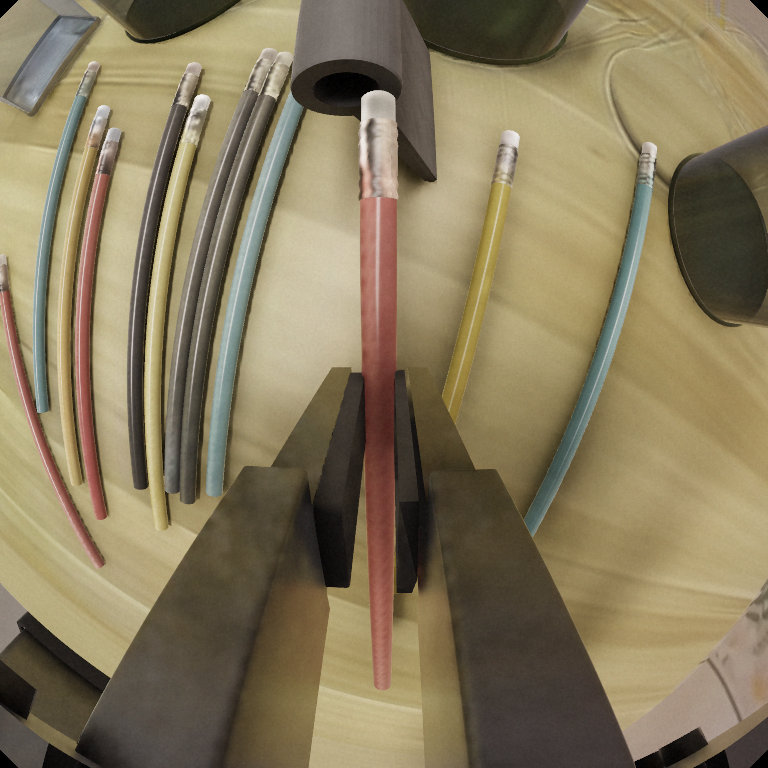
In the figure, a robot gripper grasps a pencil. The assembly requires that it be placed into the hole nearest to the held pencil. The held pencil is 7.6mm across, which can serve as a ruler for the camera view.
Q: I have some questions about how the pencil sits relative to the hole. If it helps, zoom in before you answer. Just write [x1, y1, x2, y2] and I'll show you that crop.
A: [250, 10, 490, 250]
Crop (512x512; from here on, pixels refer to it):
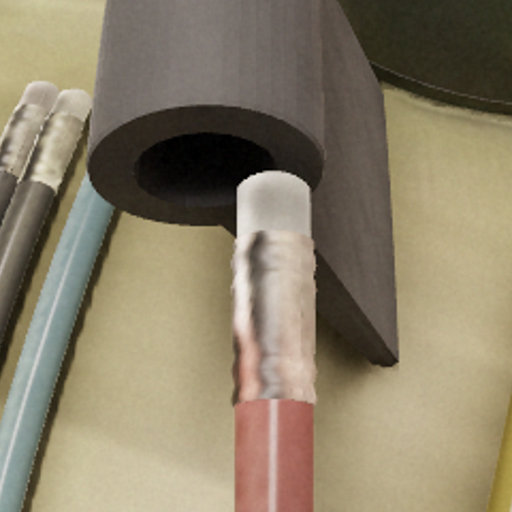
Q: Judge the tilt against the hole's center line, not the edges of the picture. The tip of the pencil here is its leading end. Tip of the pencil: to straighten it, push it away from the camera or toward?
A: Away
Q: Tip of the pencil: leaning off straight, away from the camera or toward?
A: Toward
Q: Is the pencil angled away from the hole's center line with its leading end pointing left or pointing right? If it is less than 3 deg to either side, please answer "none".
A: none
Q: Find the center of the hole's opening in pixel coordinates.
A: [205, 172]
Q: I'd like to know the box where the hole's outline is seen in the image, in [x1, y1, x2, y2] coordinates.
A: [133, 133, 277, 206]
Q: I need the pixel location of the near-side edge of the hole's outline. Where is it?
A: [203, 132]
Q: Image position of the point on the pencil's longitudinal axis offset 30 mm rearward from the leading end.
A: [274, 483]
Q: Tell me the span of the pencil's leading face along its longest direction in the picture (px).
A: 72 px
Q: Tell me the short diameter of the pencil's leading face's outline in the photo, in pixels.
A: 30 px
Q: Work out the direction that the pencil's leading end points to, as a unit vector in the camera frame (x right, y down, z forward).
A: [0.00, -0.95, -0.30]
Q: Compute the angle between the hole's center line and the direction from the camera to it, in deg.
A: 55 deg
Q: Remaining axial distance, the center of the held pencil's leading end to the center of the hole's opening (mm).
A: 1.2 mm
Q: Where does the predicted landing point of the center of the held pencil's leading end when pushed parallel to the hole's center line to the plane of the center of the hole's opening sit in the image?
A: [273, 173]
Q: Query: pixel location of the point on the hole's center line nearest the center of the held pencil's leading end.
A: [205, 182]
